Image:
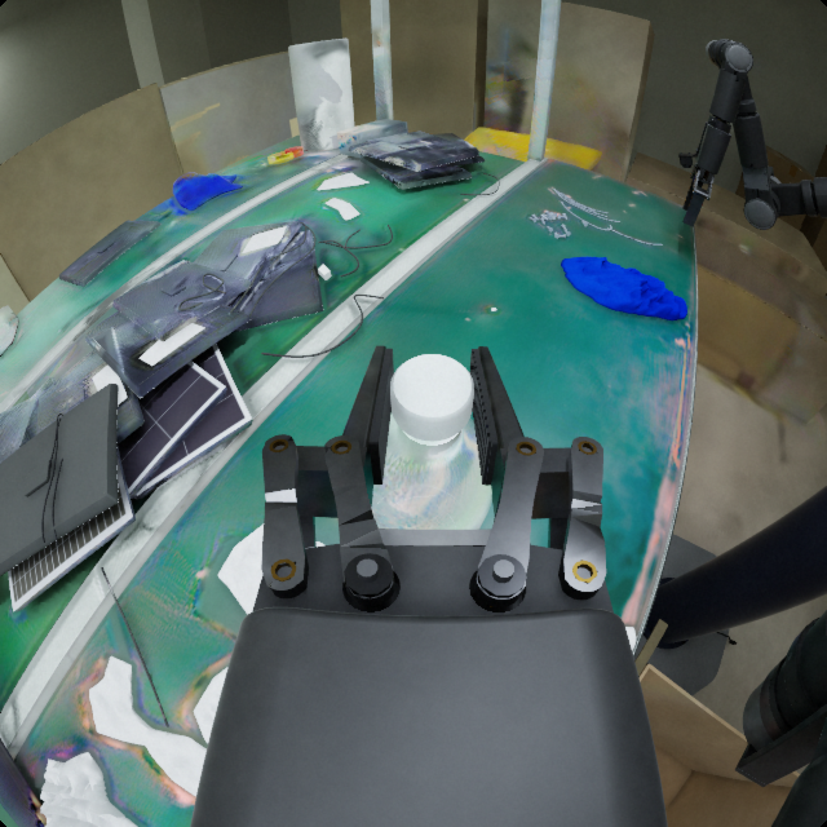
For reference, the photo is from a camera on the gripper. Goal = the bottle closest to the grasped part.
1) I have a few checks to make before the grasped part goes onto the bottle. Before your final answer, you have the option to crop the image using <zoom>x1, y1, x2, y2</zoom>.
<zoom>370, 350, 500, 480</zoom>
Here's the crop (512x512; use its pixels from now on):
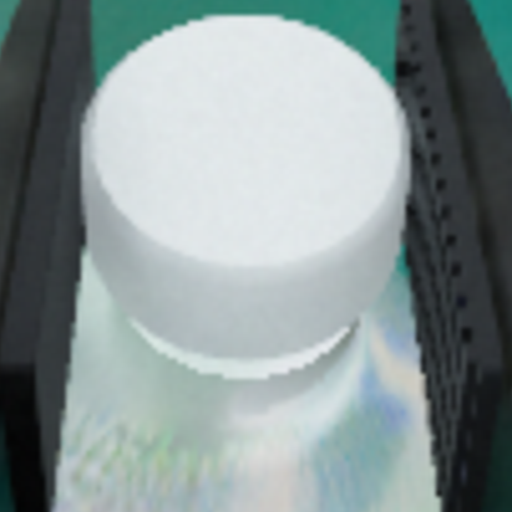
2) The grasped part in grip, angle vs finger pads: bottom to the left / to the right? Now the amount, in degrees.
0 degrees
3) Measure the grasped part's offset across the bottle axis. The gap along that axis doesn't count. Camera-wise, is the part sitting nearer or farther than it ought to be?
nearer
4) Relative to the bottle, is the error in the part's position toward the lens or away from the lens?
Toward the lens
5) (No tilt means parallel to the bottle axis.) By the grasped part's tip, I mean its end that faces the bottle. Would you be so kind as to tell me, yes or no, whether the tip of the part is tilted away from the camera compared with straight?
Yes
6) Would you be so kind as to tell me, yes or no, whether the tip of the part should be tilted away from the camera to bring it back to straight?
No
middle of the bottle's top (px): (242, 270)
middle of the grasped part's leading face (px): (243, 223)
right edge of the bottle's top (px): (368, 275)
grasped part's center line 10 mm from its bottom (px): (245, 172)
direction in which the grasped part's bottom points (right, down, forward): [0.02, 0.53, 0.85]
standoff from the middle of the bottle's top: 12 mm
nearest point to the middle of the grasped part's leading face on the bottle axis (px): (244, 208)
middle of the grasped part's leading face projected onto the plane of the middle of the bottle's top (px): (241, 284)
